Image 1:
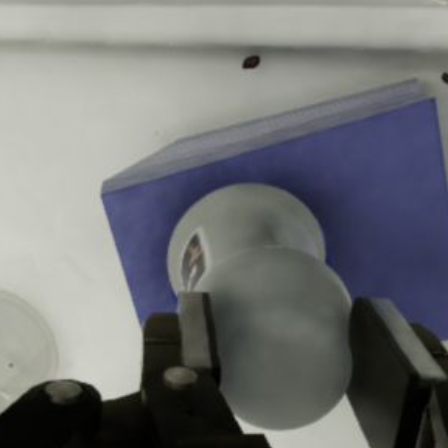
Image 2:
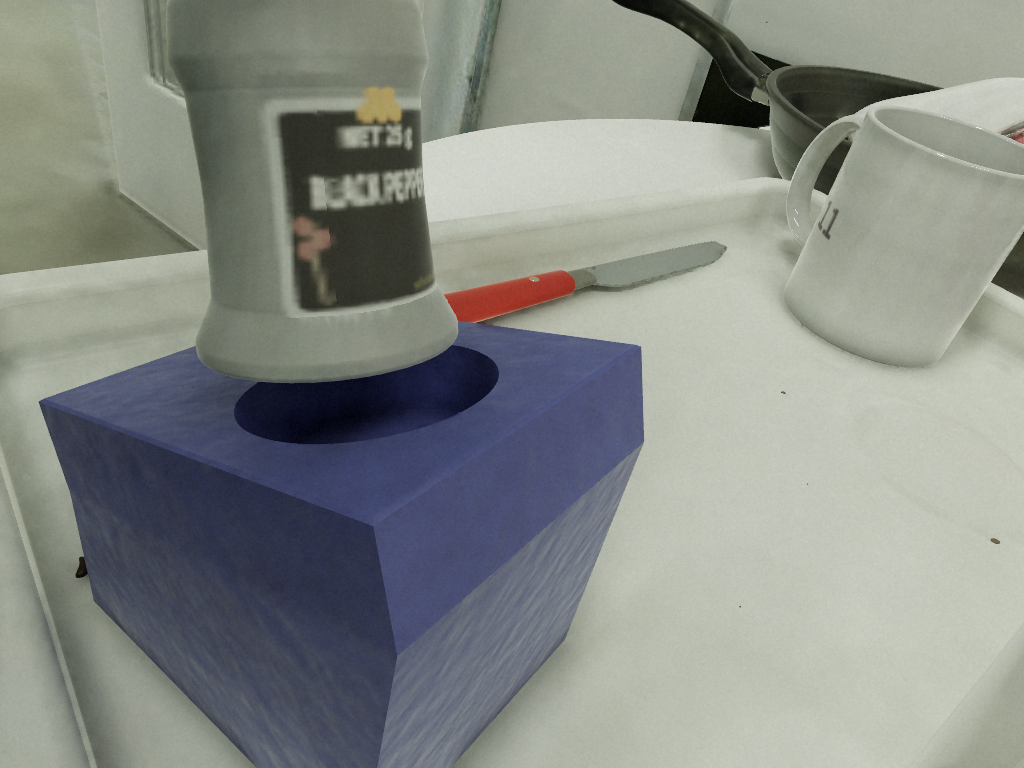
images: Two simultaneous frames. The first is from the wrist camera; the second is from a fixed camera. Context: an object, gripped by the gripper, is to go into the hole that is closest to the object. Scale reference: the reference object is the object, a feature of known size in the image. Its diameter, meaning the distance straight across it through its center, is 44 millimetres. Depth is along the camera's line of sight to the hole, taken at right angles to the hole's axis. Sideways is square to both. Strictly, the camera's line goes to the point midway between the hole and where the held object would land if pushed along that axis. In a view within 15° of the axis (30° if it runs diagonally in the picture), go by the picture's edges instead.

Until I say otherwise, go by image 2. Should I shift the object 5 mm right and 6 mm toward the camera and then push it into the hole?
No. That move goes the wrong way. Swing the object's back end 4° left, pivoting on its leading end. Move the object 5 mm right and 6 mm away from the camera. Then slide it straight in.
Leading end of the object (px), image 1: [244, 258]
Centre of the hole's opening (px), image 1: [248, 270]
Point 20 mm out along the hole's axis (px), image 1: [259, 291]
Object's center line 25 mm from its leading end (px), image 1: [256, 292]
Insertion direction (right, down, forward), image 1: [0.02, -0.36, 0.93]
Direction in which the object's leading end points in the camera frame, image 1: [0.04, -0.43, 0.90]
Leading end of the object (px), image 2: [332, 342]
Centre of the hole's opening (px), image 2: [369, 385]
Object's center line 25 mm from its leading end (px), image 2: [317, 196]
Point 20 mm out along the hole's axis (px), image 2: [351, 282]
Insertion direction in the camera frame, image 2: [0.09, 0.93, 0.37]
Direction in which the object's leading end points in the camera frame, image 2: [0.02, 0.94, 0.34]
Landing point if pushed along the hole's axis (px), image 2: [343, 400]
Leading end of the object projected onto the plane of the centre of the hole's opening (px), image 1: [239, 248]
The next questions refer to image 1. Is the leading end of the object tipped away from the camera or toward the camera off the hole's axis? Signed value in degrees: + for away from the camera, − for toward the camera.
-3
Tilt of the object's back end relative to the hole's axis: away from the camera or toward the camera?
Away
